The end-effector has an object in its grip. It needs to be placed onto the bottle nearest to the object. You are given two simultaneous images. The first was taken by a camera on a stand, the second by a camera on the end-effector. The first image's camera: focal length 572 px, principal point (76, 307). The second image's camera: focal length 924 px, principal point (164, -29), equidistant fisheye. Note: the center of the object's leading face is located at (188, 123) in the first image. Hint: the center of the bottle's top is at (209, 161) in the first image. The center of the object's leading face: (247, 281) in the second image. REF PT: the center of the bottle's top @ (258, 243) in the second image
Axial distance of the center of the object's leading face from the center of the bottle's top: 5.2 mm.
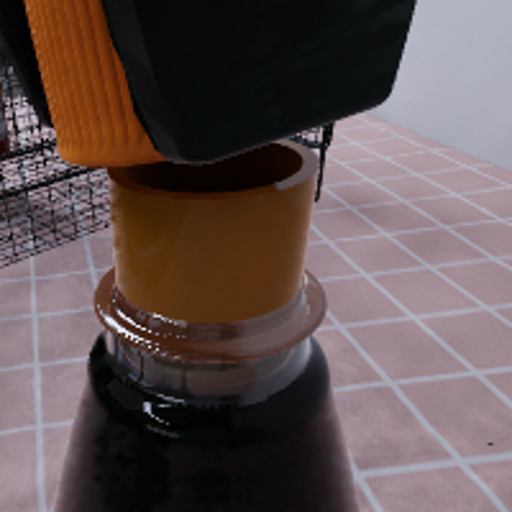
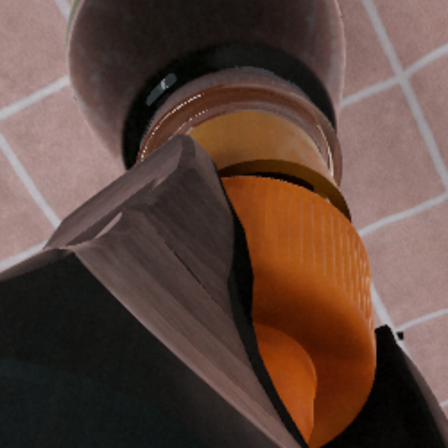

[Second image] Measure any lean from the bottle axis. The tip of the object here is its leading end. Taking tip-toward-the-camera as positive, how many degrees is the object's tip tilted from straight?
-3 degrees
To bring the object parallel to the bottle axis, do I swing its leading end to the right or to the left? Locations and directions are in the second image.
left
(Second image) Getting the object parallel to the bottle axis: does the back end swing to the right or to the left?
right
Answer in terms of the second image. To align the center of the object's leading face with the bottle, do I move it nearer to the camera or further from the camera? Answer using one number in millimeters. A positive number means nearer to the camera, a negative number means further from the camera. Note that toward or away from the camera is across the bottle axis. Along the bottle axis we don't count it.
2
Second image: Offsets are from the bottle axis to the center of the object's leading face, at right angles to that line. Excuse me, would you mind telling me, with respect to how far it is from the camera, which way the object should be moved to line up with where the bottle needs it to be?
Nearer the camera
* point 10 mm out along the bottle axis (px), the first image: (211, 75)
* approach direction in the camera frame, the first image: [0.10, 0.85, 0.52]
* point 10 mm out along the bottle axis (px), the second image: (270, 287)
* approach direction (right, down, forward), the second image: [-0.06, -0.28, 0.96]
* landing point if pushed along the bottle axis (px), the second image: (242, 258)
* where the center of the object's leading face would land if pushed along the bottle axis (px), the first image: (188, 167)
